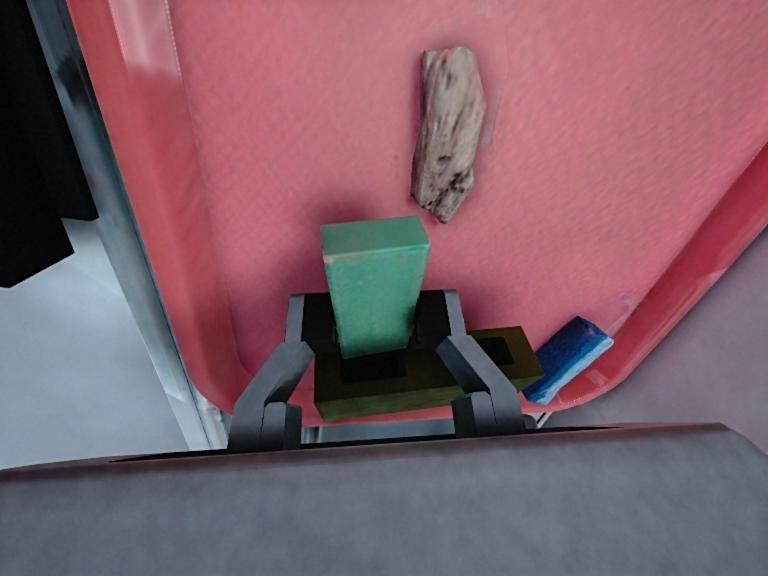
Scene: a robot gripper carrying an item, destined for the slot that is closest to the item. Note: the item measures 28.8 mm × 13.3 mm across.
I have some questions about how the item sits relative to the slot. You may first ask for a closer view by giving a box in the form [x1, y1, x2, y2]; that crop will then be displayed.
[260, 180, 520, 440]
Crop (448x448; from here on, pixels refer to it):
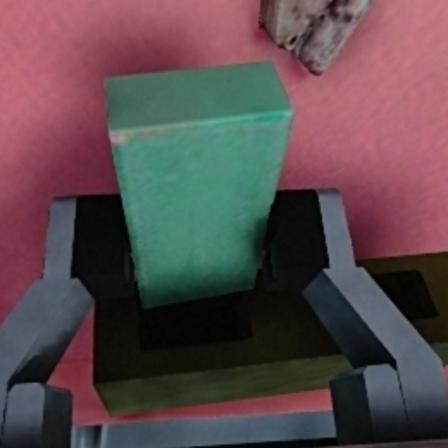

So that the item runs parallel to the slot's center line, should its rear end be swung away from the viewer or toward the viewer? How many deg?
1 degree toward

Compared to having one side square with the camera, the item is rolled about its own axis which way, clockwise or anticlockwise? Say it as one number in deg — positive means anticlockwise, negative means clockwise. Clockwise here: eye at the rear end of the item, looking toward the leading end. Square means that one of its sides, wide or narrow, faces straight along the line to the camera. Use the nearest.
11

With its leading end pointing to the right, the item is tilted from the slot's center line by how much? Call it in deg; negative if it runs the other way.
1

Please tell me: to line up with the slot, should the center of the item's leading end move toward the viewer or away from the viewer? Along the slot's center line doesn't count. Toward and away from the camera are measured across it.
Toward

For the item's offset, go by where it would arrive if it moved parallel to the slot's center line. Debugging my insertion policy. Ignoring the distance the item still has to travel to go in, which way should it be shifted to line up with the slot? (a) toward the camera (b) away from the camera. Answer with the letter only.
a

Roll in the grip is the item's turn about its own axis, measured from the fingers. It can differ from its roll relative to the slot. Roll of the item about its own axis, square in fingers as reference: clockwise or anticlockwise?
Anticlockwise

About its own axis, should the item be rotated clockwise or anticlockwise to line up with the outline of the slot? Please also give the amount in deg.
4 degrees clockwise

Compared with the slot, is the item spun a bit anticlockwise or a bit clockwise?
anticlockwise

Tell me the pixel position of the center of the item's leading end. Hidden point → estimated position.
(194, 276)

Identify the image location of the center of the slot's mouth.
(192, 317)

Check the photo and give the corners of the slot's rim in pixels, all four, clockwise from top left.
(134, 297), (244, 286), (253, 337), (136, 351)

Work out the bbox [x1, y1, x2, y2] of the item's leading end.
[136, 246, 254, 310]

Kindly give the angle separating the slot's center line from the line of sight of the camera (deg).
21

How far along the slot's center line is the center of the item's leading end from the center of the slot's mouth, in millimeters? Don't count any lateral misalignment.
7 mm

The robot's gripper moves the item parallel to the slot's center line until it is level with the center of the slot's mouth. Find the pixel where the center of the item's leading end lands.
(194, 287)
